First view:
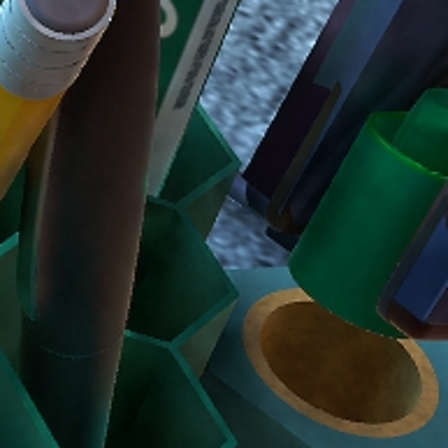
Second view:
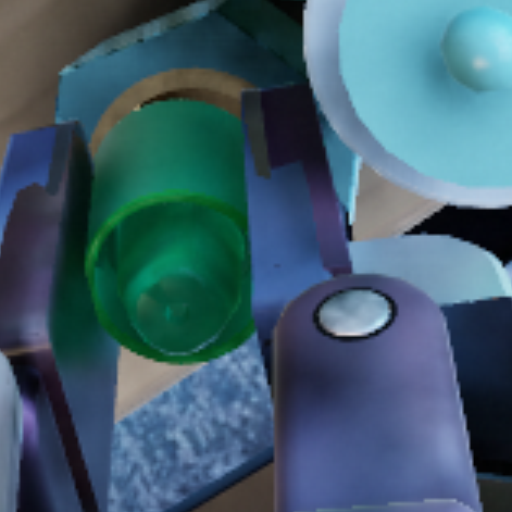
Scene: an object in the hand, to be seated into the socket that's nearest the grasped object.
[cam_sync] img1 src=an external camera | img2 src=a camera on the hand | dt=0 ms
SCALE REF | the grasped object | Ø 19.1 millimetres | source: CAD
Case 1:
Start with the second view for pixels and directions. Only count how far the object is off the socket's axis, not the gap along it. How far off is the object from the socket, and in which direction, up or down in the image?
2.6 mm up
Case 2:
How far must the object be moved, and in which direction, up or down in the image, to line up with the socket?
2.6 mm down
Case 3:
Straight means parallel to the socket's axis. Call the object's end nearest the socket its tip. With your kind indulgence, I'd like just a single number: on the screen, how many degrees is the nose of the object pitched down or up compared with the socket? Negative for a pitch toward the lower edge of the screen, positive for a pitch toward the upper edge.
+10°
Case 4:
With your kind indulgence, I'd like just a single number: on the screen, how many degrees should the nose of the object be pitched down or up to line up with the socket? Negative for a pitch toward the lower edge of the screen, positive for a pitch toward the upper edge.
-10°
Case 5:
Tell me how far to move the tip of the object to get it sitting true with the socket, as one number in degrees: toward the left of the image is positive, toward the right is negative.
-9°
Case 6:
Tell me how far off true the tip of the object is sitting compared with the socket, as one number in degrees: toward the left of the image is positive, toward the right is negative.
9°
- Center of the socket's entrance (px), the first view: [341, 361]
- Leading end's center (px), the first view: [360, 295]
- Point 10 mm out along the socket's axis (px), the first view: [372, 302]
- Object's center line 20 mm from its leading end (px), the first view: [432, 153]
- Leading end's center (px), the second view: [181, 184]
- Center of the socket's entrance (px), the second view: [196, 181]
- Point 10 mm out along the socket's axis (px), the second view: [182, 204]
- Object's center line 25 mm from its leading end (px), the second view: [178, 303]
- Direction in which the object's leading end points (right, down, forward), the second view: [0.09, -0.25, 0.96]
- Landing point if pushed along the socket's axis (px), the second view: [198, 159]
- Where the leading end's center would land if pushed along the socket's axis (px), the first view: [324, 363]
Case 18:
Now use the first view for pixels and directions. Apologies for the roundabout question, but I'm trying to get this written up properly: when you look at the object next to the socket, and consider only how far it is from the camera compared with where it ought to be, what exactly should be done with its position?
Move it farther from the camera
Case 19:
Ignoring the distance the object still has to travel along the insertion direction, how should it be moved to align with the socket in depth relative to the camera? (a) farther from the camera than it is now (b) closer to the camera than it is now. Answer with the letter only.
a
